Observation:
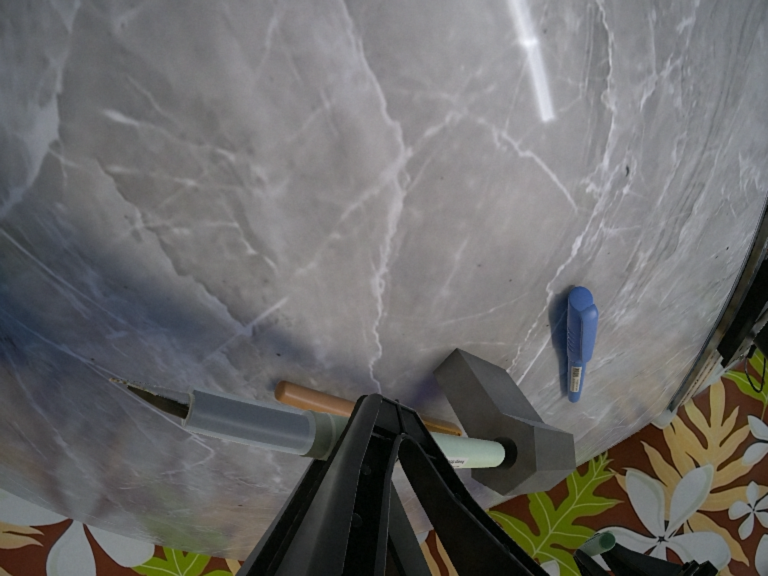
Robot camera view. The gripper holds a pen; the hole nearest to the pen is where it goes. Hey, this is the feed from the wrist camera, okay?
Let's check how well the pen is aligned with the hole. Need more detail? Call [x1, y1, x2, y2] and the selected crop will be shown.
[440, 410, 550, 520]
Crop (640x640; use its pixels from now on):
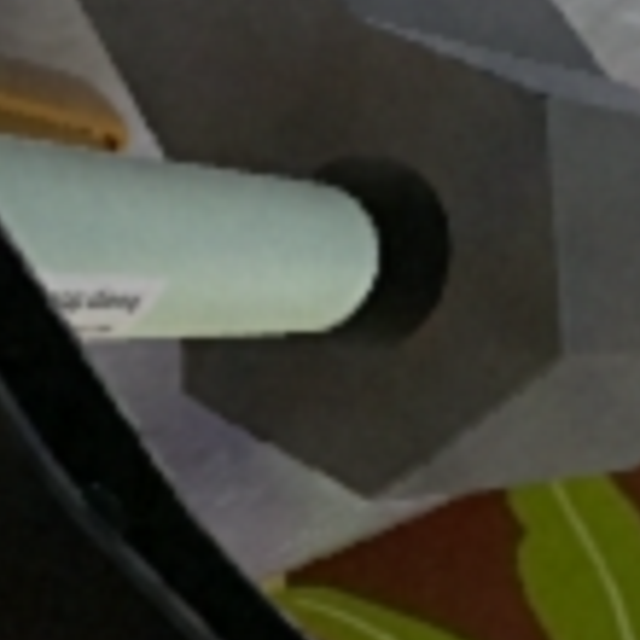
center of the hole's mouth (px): (358, 255)
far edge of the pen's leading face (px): (267, 253)
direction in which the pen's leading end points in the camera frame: [0.75, 0.35, 0.56]
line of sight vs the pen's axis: 33 degrees
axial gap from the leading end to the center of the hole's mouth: 8 mm
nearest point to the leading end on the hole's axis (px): (299, 250)
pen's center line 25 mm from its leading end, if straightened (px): (106, 238)
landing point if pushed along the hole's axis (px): (385, 262)

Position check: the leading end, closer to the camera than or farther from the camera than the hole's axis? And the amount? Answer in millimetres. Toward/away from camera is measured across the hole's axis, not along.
closer, 2 mm

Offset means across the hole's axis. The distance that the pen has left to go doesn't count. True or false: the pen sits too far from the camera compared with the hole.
False

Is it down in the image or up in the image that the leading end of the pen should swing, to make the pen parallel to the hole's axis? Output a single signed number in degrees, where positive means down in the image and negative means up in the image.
1

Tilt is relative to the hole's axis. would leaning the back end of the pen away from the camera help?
no

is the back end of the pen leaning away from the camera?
yes
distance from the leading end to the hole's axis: 2 mm
